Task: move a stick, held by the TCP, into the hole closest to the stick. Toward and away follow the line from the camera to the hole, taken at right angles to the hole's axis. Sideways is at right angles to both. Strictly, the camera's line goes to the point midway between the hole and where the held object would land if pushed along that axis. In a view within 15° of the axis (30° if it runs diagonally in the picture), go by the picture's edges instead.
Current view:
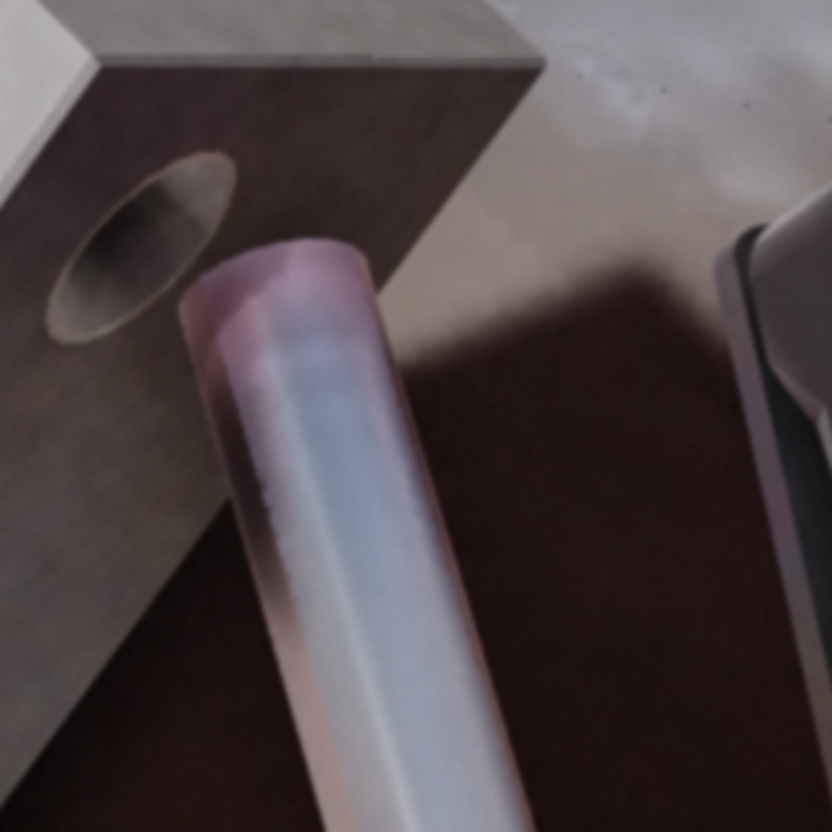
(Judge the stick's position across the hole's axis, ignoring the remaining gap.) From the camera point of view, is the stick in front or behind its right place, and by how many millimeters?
Behind, 4.0 mm

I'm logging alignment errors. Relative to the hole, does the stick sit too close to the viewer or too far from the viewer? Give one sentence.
It sits too far from the viewer.

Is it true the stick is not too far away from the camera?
No

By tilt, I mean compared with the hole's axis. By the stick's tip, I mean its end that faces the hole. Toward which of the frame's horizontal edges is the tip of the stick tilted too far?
Toward the top edge

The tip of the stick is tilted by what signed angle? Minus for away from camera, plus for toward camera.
-7°

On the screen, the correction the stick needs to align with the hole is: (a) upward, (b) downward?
(b) downward

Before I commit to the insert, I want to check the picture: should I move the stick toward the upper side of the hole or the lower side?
Move it toward the lower side in the picture.
